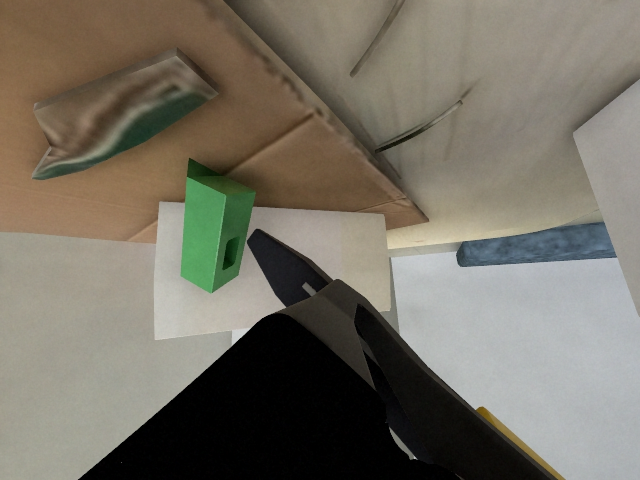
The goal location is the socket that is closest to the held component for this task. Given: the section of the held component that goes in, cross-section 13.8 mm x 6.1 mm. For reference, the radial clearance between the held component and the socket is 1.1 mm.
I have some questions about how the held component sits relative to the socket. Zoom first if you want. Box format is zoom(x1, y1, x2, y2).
zoom(170, 150, 360, 340)
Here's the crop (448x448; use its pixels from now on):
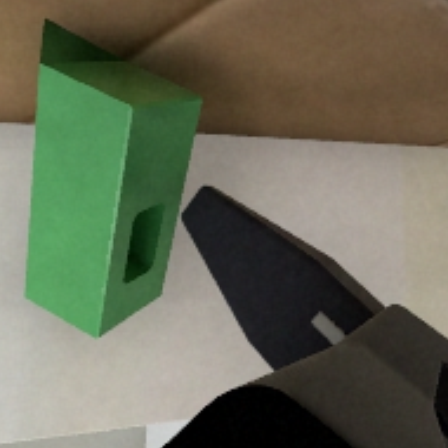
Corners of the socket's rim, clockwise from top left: (134, 214), (165, 201), (152, 268), (122, 286)
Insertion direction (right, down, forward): [-0.89, -0.42, 0.17]
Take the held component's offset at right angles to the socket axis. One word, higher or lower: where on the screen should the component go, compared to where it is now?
lower
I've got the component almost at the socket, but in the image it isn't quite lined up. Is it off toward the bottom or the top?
top
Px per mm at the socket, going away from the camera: 2.8
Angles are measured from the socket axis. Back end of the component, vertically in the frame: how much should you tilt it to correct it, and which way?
17.3°, up
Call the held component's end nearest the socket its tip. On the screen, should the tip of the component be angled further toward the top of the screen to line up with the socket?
No
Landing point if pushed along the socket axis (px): (164, 185)
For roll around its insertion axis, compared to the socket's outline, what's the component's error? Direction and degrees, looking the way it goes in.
Clockwise 16.2°
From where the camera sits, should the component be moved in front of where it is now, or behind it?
behind
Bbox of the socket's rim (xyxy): [122, 201, 165, 286]
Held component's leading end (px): (193, 199)
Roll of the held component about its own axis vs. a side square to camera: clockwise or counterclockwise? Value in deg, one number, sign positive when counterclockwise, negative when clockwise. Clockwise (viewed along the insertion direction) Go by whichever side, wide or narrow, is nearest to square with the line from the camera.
24.3
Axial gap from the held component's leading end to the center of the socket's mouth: 7 mm
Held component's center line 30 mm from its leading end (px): (306, 315)
